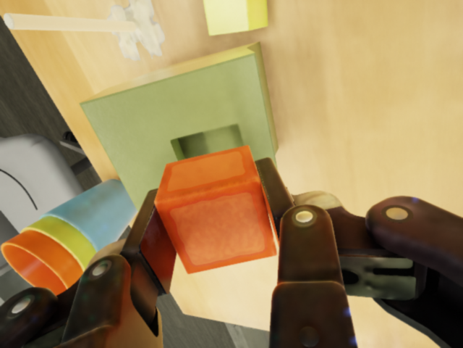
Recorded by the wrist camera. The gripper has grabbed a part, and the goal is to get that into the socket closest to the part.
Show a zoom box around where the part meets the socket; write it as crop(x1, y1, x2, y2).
crop(120, 60, 310, 250)
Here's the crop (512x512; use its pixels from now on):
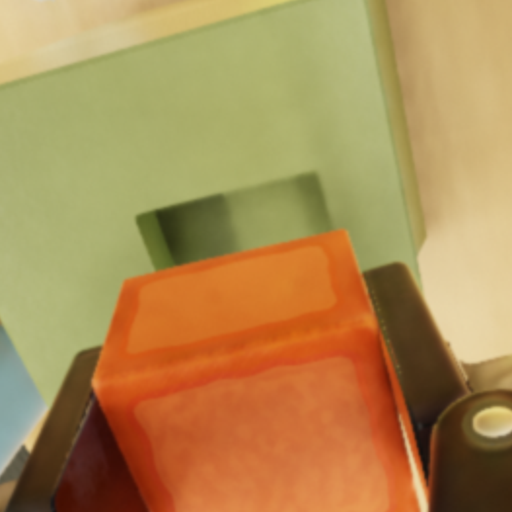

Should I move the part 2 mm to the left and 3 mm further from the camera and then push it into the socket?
Yes. It's already straight, so go ahead.

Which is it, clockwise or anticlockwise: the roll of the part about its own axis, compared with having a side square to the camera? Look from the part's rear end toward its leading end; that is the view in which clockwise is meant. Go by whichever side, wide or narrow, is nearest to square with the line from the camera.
Anticlockwise

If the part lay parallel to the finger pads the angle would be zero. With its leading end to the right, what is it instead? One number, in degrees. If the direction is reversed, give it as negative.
0

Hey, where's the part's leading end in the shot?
(263, 348)

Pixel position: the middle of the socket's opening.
(251, 275)

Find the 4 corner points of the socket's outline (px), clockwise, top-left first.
(132, 215), (317, 165), (358, 329), (195, 370)

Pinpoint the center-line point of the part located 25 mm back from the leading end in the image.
(267, 443)

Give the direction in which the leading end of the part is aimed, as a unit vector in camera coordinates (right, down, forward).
[-0.07, -0.48, 0.87]

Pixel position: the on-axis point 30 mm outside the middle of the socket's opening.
(251, 350)

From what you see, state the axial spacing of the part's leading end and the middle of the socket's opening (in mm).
34 mm

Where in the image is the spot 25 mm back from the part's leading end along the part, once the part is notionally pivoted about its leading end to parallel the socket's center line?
(265, 443)

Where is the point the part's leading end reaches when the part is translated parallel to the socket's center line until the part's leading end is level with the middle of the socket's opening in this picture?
(261, 262)
